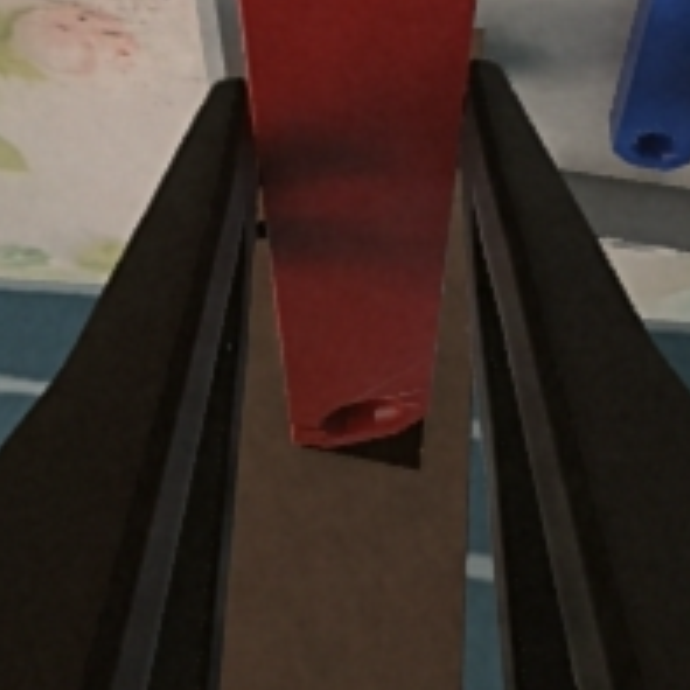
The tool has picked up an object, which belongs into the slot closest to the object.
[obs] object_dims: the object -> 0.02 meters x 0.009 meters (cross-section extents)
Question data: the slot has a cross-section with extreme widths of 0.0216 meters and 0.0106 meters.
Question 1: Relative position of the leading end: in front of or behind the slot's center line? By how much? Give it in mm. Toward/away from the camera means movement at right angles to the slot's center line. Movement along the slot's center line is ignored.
In front, 6.4 mm
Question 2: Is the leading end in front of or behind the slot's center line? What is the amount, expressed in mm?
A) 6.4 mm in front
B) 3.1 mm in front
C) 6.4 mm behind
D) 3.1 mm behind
A
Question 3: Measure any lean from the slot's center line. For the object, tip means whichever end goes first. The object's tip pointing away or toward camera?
away
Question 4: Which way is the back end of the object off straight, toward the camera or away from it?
Toward the camera, by 2°.
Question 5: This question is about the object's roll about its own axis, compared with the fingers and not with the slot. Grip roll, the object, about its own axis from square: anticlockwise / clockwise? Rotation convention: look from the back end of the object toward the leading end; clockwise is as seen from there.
Anticlockwise
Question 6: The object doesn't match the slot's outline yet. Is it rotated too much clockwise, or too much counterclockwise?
It's rotated too much counterclockwise.
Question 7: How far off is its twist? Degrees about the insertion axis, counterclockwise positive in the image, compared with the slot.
+18
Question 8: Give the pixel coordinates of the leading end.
x=357, y=402
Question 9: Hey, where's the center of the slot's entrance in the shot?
x=361, y=417
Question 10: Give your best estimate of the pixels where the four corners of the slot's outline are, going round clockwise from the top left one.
x=306, y=367, x=425, y=390, x=420, y=471, x=293, y=444
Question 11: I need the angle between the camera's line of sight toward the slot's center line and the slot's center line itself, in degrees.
17°
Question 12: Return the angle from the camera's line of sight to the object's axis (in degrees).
16°
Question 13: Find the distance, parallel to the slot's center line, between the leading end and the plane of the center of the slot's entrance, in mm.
27.3 mm
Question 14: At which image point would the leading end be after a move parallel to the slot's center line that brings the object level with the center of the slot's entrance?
x=358, y=467
